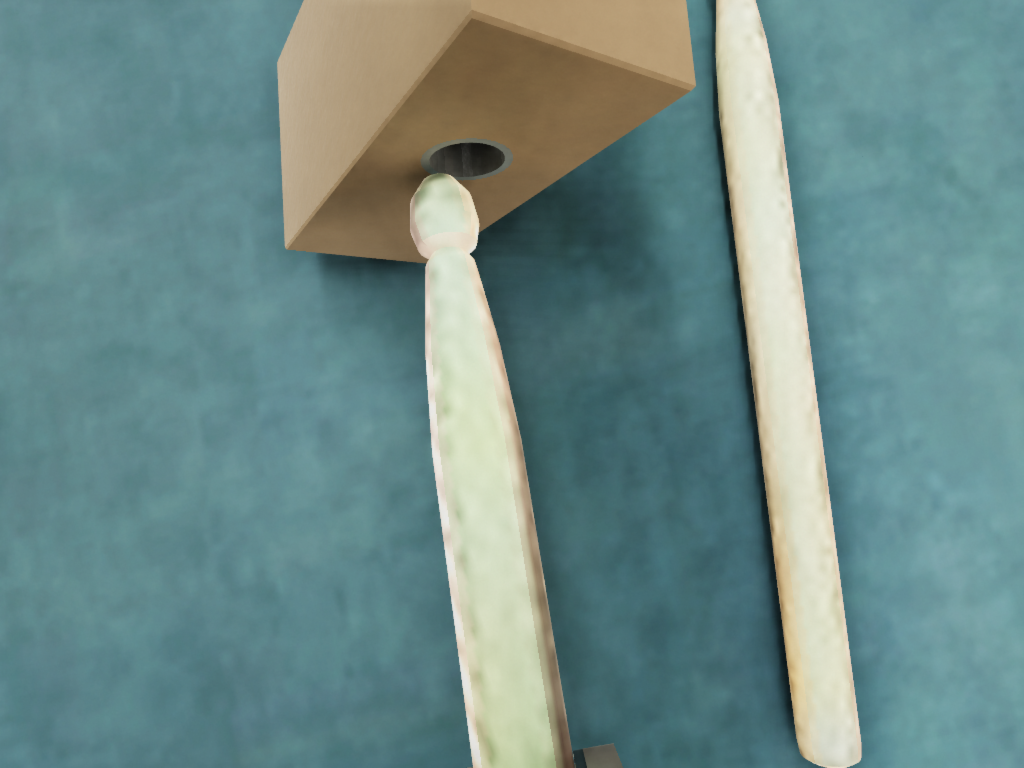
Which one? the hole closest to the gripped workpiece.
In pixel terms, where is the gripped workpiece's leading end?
(437, 176)
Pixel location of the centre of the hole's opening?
(467, 160)
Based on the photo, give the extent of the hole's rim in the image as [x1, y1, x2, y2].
[428, 142, 505, 177]
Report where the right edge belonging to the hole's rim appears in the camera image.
(505, 158)
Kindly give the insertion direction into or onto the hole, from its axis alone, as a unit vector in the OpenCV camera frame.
[-0.08, -0.99, 0.11]
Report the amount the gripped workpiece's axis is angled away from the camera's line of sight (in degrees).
56°
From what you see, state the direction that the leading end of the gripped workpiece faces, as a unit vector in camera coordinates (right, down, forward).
[-0.16, -0.95, 0.27]
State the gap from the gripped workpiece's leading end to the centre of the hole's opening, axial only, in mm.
1.4 mm
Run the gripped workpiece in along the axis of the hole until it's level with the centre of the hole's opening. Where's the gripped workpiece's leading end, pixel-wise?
(436, 169)
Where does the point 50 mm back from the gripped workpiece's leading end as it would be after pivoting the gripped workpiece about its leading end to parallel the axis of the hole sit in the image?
(454, 420)
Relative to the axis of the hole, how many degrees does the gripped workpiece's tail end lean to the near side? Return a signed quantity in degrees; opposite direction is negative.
10
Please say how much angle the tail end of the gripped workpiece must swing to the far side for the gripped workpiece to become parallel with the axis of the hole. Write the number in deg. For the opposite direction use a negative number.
10
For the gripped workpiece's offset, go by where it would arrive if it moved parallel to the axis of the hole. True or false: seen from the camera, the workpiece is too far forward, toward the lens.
False
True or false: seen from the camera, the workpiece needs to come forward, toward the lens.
True
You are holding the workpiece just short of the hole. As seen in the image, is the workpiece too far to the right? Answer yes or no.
No
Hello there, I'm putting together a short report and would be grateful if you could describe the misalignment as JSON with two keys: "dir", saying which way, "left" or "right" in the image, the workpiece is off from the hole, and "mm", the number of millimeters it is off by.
{"dir": "left", "mm": 6.2}
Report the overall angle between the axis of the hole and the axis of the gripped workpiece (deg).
11°
